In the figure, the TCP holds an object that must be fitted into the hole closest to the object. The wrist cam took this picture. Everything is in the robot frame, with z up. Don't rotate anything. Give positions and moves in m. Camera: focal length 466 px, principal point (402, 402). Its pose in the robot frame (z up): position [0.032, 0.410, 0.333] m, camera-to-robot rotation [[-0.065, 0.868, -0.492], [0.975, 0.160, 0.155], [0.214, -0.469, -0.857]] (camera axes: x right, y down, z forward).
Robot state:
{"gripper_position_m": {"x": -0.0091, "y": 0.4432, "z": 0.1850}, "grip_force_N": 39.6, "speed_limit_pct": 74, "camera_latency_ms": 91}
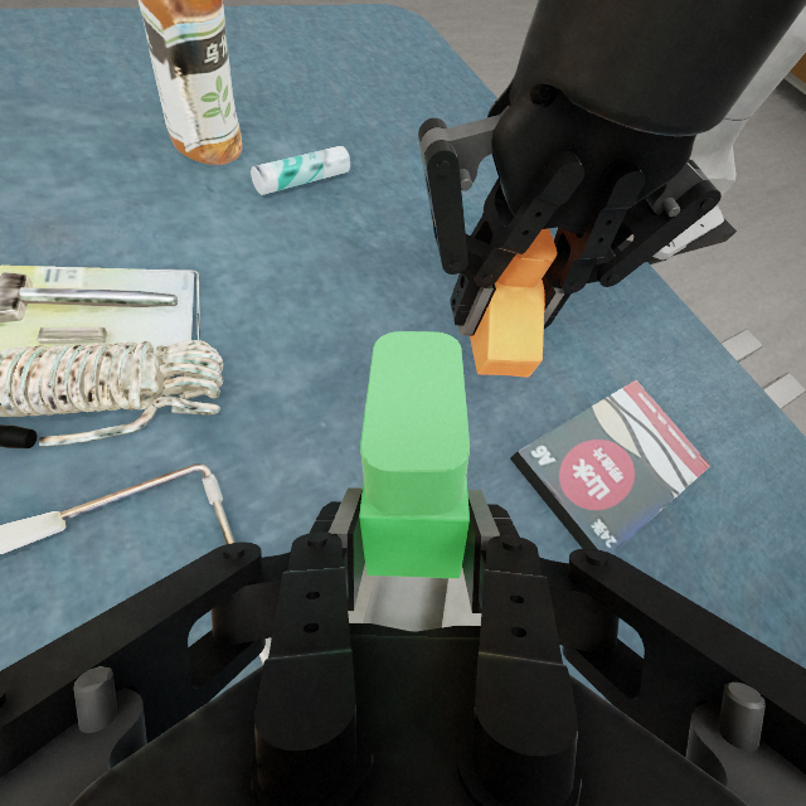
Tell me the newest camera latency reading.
91 ms
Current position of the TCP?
{"x": -0.0091, "y": 0.4432, "z": 0.1850}
